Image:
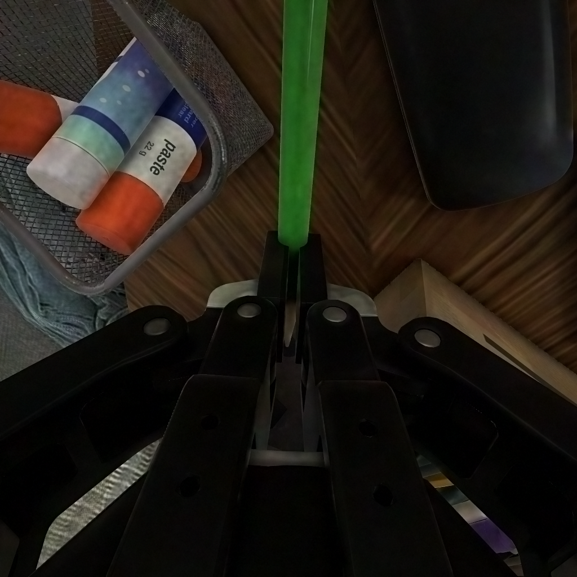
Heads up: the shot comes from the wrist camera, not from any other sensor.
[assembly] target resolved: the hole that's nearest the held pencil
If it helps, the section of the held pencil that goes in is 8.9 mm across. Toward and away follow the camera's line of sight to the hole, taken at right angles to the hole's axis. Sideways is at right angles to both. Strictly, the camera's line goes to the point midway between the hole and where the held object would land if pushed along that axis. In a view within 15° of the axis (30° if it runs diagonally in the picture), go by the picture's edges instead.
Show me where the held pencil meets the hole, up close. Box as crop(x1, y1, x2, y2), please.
crop(250, 280, 370, 400)
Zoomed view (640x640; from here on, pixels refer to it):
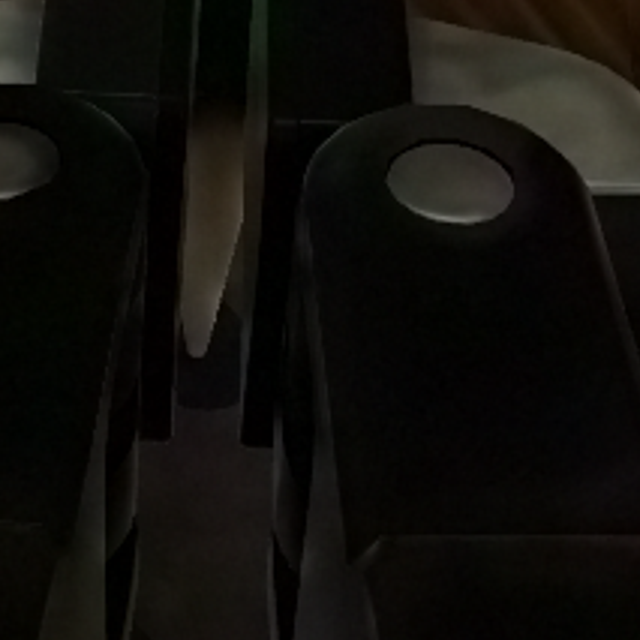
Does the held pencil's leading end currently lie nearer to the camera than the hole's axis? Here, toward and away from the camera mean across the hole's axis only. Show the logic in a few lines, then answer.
Leading end at (196, 350), hole at (175, 335)
Gap along the axis ≈ 2.9 mm
Pushed straight in, it lands at (179, 377)
Its miss has a component of 32.4 px nearer to the camera
Scale that way ≈ 9.08 px/mm
Offset = 32.4 / 9.08 = 3.6 mm
Answer: yes
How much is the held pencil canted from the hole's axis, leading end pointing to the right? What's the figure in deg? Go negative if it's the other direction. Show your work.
Leading end at (196, 350)
20 mm back along its center line: (209, 120)
If it were straight, that would be at (331, 147)
The difference has a component of 116.6 px to the left
At about 15.68 px/mm, that's 116.6 / 15.68 = 7.4 mm
Its rear end leans asin(7.4 / 20) = 22° that way, so its leading end points to the right
Answer: +22
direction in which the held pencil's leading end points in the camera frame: [-0.04, 0.82, 0.57]
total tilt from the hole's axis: 23°
